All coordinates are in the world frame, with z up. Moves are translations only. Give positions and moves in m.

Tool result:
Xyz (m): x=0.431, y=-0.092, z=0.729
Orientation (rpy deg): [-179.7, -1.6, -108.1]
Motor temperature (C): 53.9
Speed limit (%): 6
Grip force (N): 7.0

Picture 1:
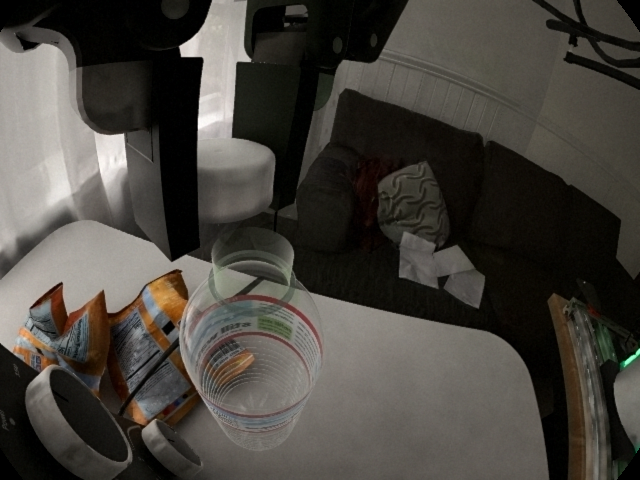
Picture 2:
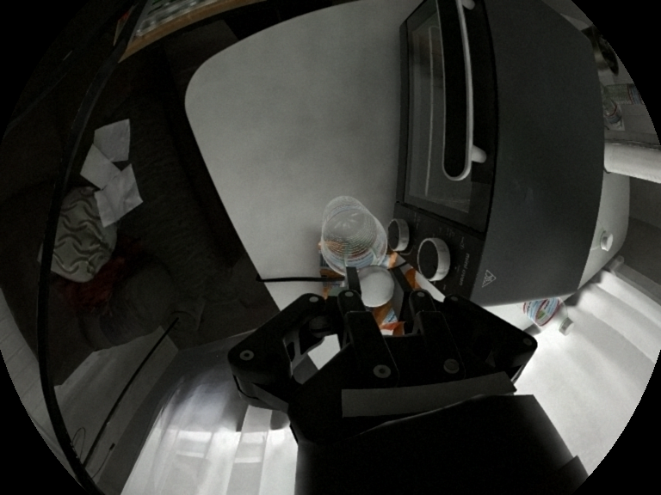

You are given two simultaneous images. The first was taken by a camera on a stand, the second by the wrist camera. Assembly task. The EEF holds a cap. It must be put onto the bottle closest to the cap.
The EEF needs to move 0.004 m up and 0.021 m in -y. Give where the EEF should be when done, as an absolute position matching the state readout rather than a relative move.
x=0.431, y=-0.113, z=0.733
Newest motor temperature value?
53.9 C
